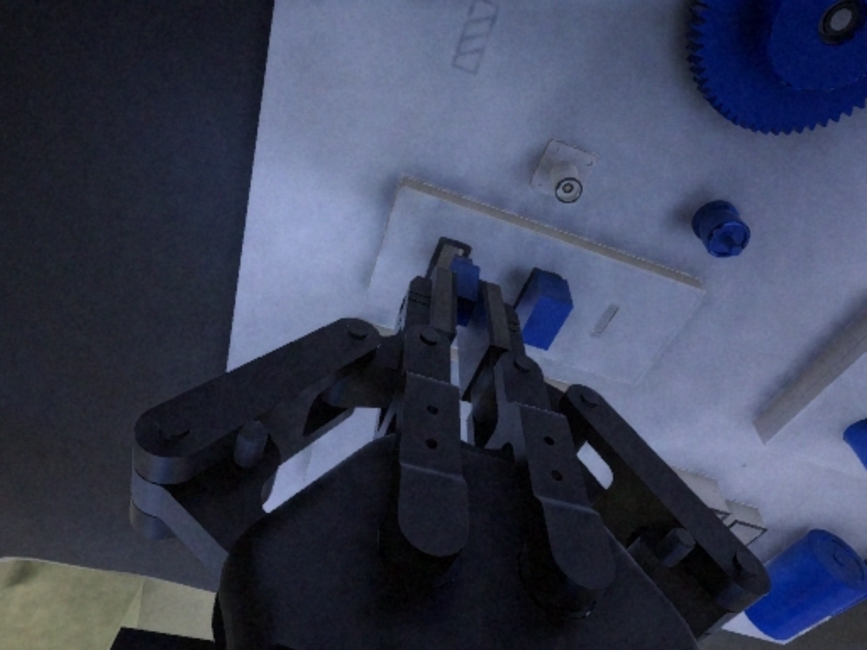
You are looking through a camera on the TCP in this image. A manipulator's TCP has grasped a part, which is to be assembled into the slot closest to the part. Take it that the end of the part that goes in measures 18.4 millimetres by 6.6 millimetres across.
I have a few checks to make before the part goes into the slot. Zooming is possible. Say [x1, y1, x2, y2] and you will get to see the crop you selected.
[350, 220, 520, 390]
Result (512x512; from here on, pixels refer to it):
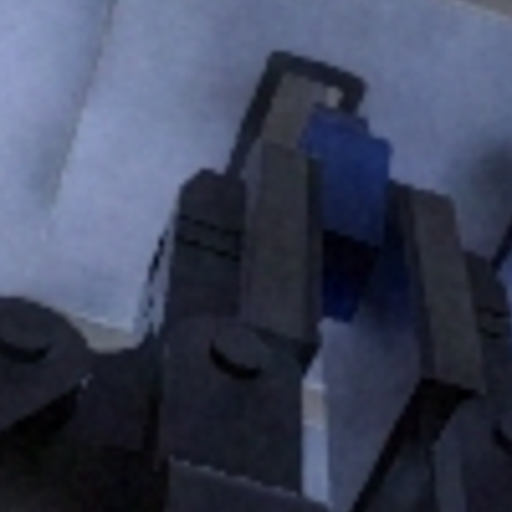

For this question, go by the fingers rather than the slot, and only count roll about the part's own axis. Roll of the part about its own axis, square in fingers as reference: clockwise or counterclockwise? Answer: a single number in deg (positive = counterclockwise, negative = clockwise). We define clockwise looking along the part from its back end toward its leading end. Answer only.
1.0

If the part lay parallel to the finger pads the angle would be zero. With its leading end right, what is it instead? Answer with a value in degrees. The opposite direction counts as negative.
0.8

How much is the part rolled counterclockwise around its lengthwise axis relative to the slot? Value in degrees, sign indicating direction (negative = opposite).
0.2

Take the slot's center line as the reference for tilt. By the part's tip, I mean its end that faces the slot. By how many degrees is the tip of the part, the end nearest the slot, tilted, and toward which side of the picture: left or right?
4.8° to the left

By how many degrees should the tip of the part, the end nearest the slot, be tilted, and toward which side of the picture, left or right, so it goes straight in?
4.8° to the right

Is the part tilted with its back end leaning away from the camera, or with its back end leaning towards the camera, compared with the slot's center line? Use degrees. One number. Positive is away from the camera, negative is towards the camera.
-9.7
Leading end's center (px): (314,178)
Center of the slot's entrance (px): (287,147)
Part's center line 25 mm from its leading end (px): (326,269)
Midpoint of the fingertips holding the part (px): (320,271)
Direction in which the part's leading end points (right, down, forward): [-0.02, -0.46, 0.89]
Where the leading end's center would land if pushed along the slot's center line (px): (316,157)
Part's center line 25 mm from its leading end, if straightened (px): (303,302)
